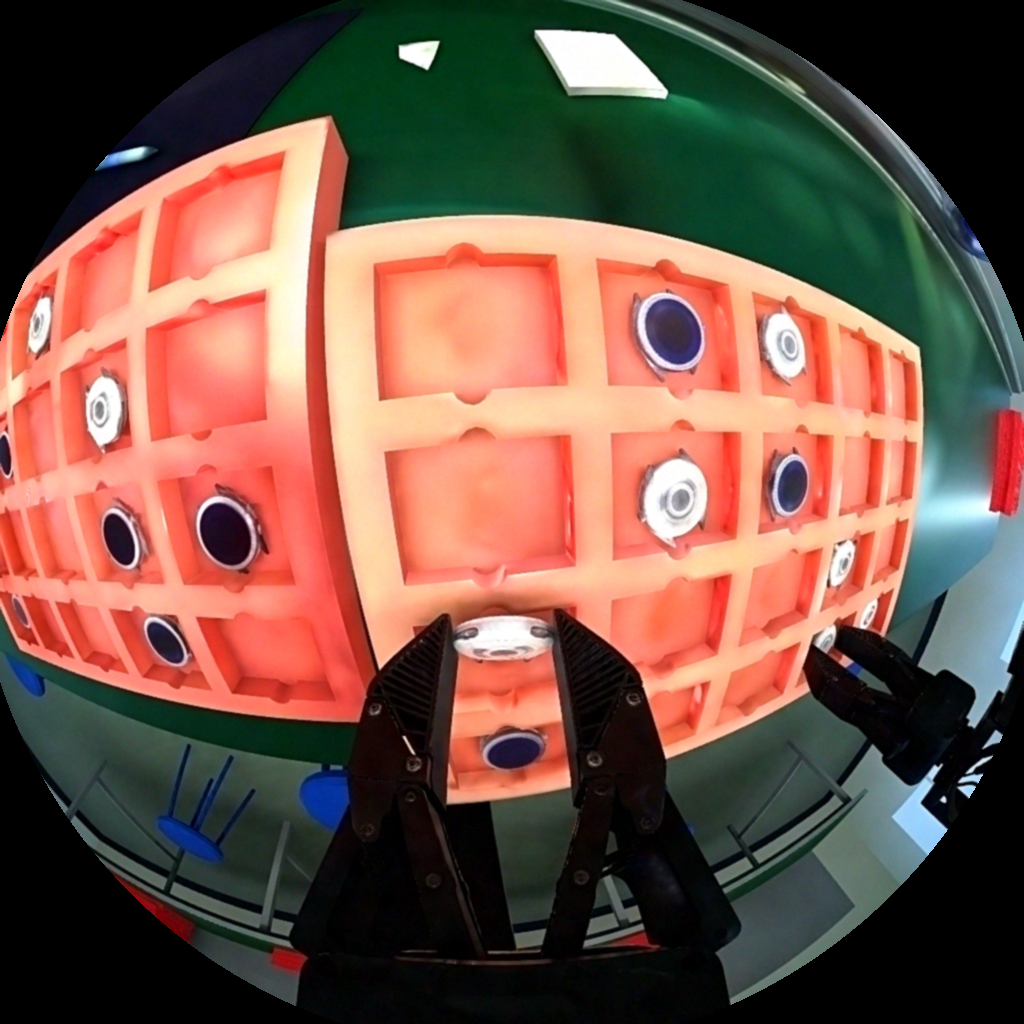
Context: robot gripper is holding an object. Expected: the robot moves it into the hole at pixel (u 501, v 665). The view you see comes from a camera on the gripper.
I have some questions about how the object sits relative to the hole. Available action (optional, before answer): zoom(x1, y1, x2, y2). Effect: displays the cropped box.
zoom(260, 330, 740, 810)
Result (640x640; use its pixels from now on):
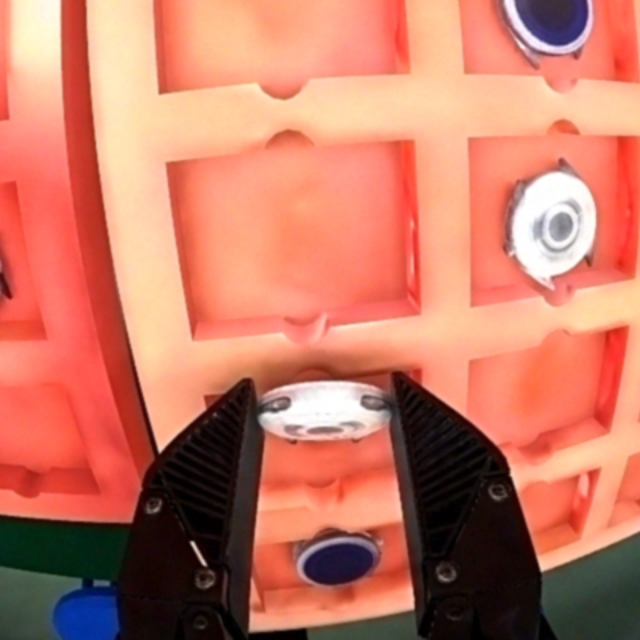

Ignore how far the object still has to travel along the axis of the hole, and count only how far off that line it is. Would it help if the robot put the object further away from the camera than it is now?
Yes

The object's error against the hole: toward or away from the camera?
Toward

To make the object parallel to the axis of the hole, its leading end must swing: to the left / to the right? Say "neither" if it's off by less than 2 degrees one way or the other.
Left

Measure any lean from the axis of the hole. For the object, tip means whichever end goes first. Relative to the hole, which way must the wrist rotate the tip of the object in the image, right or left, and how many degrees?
Left, 11.2 degrees

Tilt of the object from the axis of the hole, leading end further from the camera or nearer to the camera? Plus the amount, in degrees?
38.0 degrees nearer

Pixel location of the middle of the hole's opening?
[321, 447]

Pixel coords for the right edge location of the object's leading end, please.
[390, 395]

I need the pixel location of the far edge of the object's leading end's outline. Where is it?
[336, 417]

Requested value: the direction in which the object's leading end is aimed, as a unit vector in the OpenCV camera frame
[-0.04, -0.80, 0.59]

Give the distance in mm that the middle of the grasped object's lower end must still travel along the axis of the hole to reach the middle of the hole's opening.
18 mm

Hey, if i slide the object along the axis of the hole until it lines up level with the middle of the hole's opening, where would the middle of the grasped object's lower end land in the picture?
[316, 372]

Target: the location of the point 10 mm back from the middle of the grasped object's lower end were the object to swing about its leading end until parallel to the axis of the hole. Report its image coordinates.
[328, 417]
